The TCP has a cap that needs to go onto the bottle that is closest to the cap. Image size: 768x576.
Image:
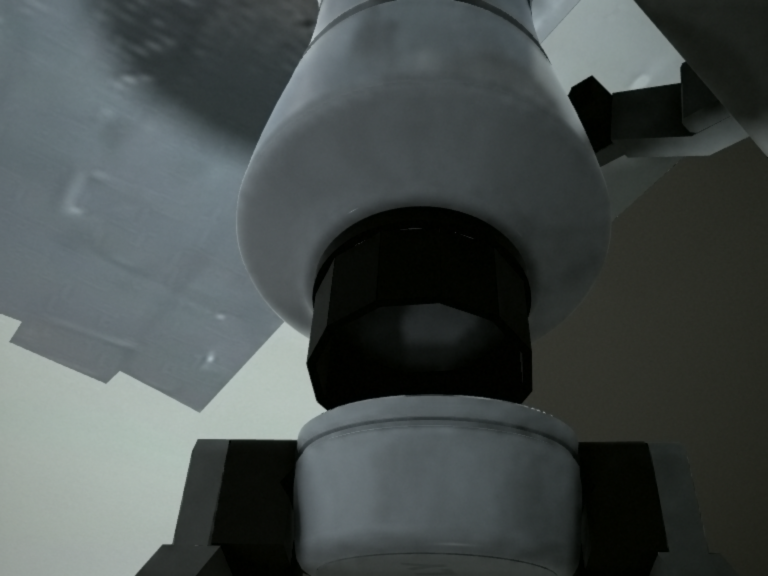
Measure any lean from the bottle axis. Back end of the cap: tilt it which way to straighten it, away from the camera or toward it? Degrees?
Toward the camera, 19°
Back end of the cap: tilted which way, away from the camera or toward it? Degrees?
Away from the camera, 19°
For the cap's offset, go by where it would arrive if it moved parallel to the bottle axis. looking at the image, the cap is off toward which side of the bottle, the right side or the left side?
the right side
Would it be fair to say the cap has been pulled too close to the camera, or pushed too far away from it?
pushed
